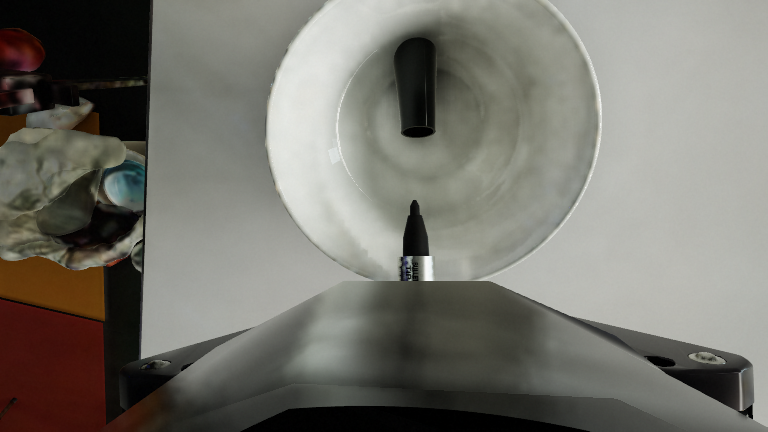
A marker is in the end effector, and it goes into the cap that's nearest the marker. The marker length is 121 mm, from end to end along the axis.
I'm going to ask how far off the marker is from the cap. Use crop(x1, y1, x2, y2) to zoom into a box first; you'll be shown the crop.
crop(280, 90, 520, 330)
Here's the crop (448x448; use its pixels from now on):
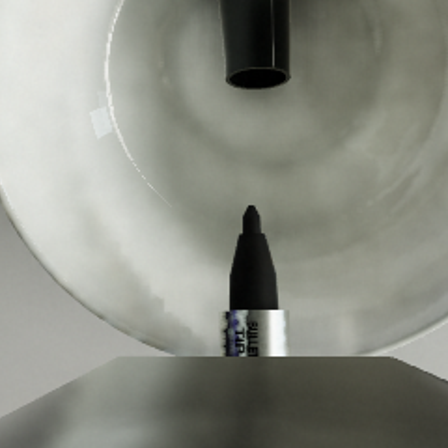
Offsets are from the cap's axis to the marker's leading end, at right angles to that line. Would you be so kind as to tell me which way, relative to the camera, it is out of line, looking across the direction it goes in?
Toward the camera
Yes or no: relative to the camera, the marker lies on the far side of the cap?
No
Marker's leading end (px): (251, 204)
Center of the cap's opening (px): (257, 78)
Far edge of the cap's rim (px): (258, 88)
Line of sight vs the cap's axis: 70°
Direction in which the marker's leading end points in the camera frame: [-0.02, -0.99, 0.14]
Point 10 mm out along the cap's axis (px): (259, 119)
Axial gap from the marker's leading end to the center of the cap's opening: 31.6 mm
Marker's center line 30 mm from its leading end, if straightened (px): (255, 339)
